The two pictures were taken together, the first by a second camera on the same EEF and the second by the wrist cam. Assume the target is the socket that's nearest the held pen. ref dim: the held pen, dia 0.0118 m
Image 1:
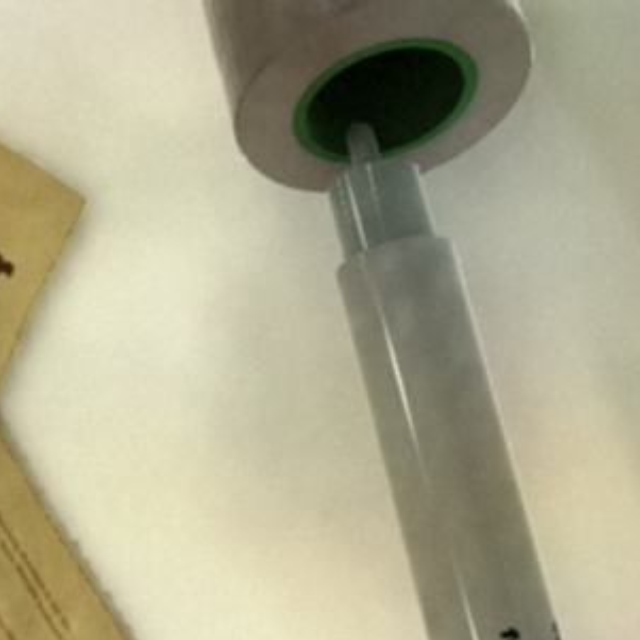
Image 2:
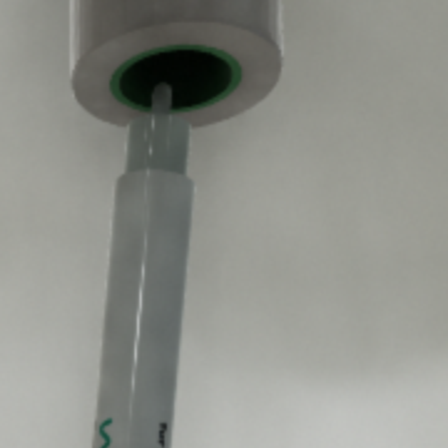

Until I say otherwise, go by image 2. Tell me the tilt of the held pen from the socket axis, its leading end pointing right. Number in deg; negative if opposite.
6

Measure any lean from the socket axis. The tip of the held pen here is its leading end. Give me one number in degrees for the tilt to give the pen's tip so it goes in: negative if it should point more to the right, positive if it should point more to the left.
+6°

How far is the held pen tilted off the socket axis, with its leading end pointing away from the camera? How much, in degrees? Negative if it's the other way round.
-4

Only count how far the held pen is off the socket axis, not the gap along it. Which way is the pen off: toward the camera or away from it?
Toward the camera, 3.2 mm.

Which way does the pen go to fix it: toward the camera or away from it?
Away from the camera, 3.2 mm.
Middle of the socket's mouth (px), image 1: (385, 104)
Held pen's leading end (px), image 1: (356, 124)
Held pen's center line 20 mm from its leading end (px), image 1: (405, 308)
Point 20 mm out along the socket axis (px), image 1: (440, 273)
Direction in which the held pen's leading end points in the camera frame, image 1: [-0.21, -0.94, 0.28]
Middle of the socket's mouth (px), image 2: (175, 80)
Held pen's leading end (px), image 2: (163, 83)
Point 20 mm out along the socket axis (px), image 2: (177, 207)
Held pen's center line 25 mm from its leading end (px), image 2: (148, 249)
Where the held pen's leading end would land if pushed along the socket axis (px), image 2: (163, 70)
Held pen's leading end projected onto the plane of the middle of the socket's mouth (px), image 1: (351, 107)
